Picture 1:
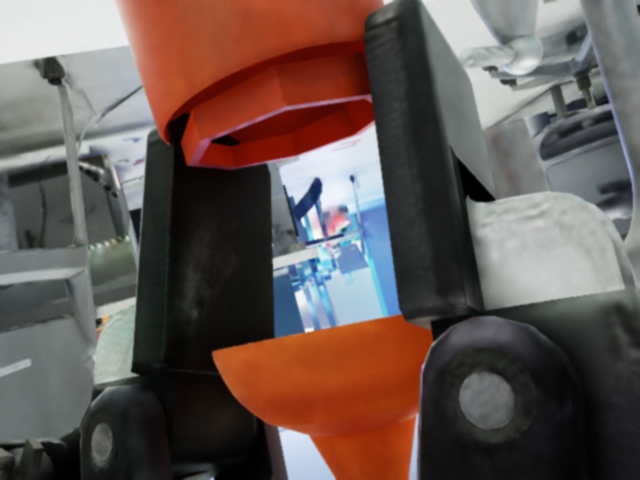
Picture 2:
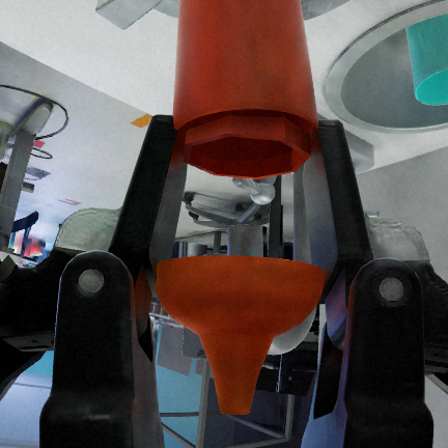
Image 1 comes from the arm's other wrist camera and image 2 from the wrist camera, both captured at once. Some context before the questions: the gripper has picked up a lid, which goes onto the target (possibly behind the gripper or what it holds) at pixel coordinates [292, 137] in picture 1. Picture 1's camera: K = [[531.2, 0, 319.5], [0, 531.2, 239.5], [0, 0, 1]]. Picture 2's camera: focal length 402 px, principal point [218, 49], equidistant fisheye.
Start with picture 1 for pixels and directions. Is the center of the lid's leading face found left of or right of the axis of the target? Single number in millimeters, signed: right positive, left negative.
0

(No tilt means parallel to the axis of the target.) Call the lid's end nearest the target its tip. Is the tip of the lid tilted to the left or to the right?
The tip is tilted to the right.

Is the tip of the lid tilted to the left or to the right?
The tip is tilted to the right.

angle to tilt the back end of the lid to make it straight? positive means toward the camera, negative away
-8°

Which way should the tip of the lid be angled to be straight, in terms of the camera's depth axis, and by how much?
Toward the camera, 8°
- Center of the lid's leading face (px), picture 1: [342, 323]
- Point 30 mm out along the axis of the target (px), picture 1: [350, 348]
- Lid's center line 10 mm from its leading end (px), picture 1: [355, 398]
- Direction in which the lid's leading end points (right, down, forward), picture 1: [-0.16, -0.97, 0.16]
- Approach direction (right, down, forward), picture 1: [-0.26, -0.96, 0.03]
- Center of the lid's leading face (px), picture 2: [239, 276]
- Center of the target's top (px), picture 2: [245, 159]
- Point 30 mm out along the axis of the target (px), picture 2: [238, 292]
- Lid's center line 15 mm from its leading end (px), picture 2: [233, 346]
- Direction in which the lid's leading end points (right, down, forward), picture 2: [0.09, -0.70, 0.71]
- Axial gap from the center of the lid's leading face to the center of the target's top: 26 mm
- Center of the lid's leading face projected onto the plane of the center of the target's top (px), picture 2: [244, 159]
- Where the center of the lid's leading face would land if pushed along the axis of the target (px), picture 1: [291, 137]

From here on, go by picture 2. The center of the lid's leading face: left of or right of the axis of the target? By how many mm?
0 mm

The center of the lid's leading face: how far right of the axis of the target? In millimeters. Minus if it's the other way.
0
